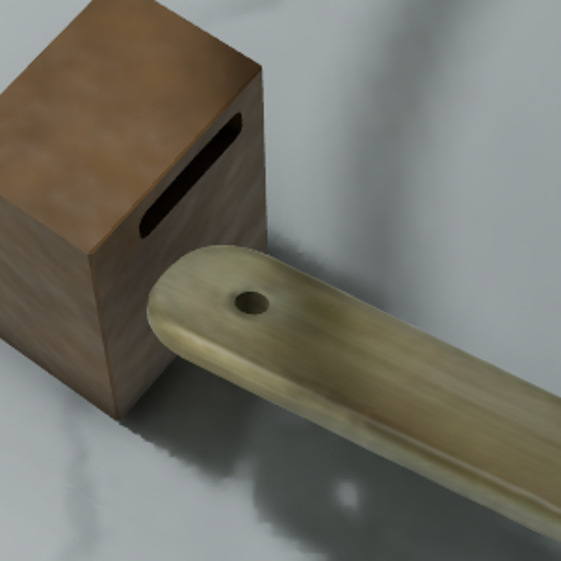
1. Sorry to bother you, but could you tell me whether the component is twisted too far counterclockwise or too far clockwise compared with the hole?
Clockwise
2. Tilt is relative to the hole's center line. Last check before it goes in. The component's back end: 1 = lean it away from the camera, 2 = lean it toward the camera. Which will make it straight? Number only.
1
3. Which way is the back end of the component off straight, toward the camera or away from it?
Toward the camera, by 4°.
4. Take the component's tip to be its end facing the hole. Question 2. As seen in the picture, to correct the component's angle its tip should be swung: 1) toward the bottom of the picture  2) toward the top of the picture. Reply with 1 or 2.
2
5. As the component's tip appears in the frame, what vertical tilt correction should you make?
Tip tilted up
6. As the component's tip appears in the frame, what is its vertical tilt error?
Tip tilted down
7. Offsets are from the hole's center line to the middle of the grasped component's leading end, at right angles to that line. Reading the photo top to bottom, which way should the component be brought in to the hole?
Toward the top
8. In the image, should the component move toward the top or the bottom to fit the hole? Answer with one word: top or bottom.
top
